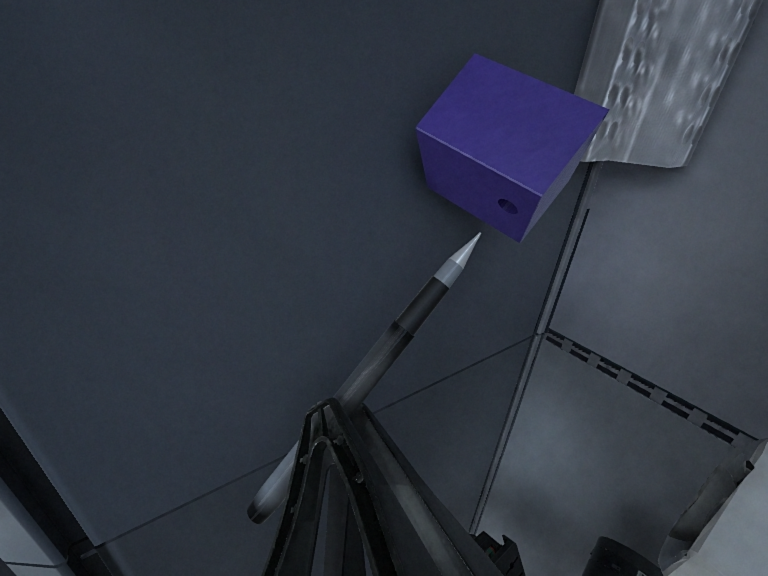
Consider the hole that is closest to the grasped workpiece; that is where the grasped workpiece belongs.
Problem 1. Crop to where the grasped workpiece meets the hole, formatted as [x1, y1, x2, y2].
[380, 140, 530, 290]
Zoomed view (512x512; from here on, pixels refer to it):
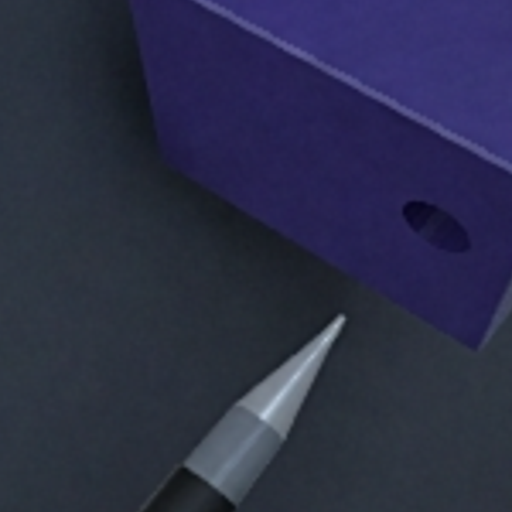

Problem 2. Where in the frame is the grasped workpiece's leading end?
[343, 317]

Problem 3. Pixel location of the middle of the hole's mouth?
[436, 227]

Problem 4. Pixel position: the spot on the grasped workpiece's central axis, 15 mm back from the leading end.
[258, 423]

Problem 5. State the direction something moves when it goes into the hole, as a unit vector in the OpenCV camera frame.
[0.62, -0.78, 0.03]

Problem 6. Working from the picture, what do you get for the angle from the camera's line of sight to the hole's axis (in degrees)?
65

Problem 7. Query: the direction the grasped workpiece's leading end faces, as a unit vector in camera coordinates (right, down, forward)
[0.62, -0.78, -0.01]

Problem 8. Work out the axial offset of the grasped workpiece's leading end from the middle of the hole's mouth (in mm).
17.2

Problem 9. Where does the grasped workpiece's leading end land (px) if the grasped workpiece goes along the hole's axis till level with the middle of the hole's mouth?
[437, 196]

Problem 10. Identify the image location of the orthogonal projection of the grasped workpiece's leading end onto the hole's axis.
[345, 342]

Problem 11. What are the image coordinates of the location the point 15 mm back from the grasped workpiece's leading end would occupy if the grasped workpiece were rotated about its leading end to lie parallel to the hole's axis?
[259, 423]

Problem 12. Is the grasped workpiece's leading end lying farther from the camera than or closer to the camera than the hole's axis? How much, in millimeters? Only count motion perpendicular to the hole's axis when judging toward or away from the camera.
6.4 mm closer
